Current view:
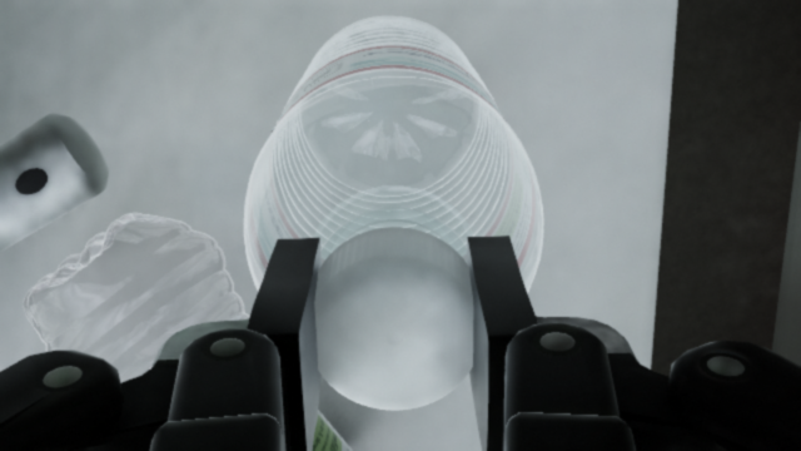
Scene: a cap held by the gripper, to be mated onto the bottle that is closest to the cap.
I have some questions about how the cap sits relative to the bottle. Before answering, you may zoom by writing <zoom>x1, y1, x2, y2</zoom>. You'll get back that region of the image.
<zoom>200, 111, 540, 451</zoom>
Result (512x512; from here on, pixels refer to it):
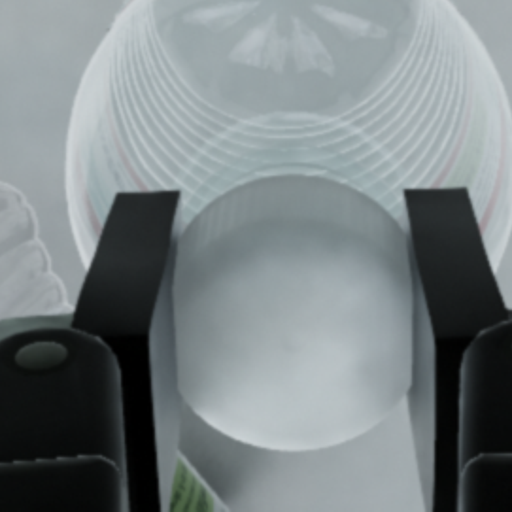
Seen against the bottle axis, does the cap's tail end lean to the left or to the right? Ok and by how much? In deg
Left, 1.3°
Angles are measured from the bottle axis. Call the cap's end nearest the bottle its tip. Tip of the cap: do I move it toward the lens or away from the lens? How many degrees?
Away from the lens, 4.5°
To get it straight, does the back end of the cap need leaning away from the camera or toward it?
Toward the camera
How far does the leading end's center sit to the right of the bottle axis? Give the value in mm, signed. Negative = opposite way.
0.0
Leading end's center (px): [293, 291]
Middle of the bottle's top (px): [293, 267]
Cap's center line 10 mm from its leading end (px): [293, 336]
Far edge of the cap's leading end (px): [298, 401]
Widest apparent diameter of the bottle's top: 252 px
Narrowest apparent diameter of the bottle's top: 229 px
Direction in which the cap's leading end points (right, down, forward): [0.00, -0.37, 0.93]
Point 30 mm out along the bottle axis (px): [297, 386]
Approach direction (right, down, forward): [-0.02, -0.30, 0.95]
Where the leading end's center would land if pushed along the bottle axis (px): [293, 269]
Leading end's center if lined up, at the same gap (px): [294, 289]
